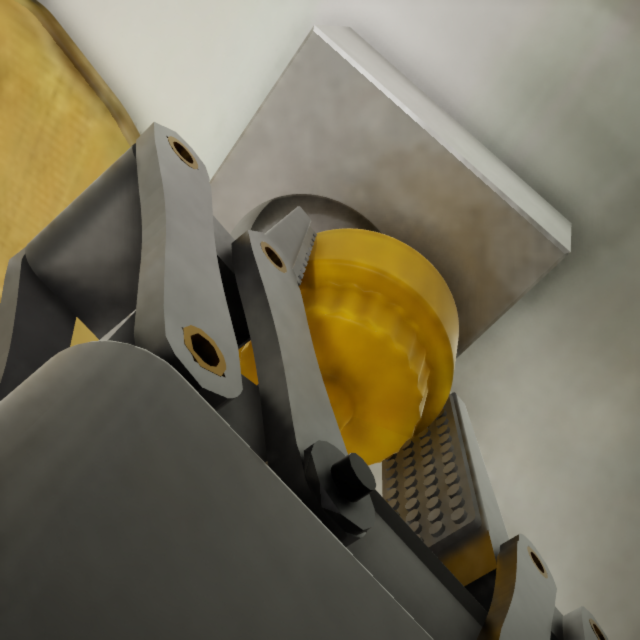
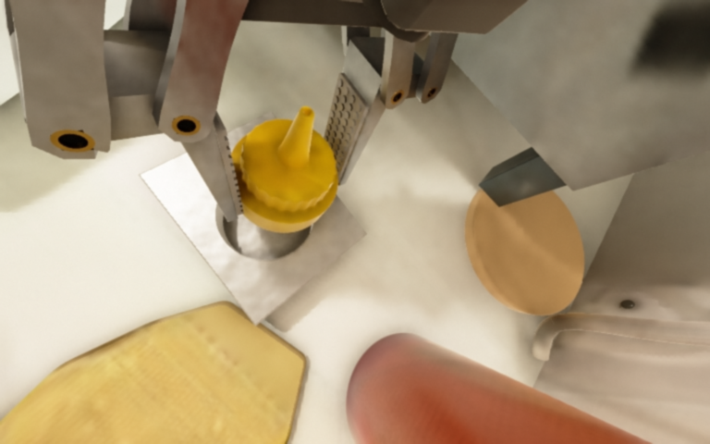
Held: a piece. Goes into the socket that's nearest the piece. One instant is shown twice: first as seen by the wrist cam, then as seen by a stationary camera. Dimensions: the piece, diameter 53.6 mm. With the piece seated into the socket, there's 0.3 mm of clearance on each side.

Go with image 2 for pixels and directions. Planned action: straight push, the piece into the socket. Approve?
Not yet. Tilt the piece's tail end 8 deg left and 3 deg closer to the camera, pivoting on its leading end. Move the piece 10.6 mm left and 11.9 mm closer to the camera. Then slide it straight in.
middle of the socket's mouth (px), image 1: (308, 292)
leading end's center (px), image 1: (355, 323)
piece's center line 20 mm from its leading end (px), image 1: (339, 363)
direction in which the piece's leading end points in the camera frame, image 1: [0.23, -0.47, 0.85]
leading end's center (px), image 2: (283, 188)
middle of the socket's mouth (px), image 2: (267, 212)
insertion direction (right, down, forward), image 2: [-0.27, 0.21, 0.94]
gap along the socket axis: 6.4 mm
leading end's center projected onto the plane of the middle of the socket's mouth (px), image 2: (283, 191)
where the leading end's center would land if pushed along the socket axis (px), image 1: (361, 315)
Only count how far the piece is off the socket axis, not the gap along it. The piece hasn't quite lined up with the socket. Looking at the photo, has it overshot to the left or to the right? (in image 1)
It has overshot to the right.
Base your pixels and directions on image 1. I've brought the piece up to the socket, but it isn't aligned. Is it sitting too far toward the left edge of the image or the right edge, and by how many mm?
The right edge, 15.2 mm
